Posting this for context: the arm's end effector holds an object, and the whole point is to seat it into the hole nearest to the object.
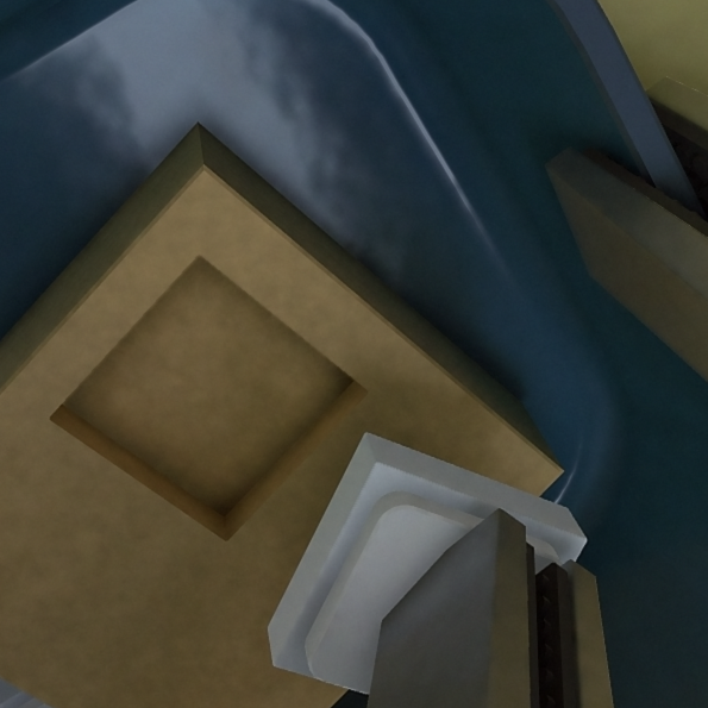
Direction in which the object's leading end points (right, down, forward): [-0.27, -0.40, 0.87]
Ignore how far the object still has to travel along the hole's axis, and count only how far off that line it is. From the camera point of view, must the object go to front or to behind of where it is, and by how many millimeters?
To front, 16.4 mm
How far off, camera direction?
16.4 mm too far from the camera.
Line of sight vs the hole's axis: 23°
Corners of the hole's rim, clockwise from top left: (199, 254), (369, 392), (226, 542), (48, 418)
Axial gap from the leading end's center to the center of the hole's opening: 32.4 mm
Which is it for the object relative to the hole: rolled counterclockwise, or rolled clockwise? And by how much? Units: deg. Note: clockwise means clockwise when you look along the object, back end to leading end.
Counterclockwise, 17°
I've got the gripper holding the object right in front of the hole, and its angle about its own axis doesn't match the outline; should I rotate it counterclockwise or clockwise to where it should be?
Rotate it 17° clockwise.
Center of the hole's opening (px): (213, 405)
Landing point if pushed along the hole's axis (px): (384, 466)
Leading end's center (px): (419, 567)
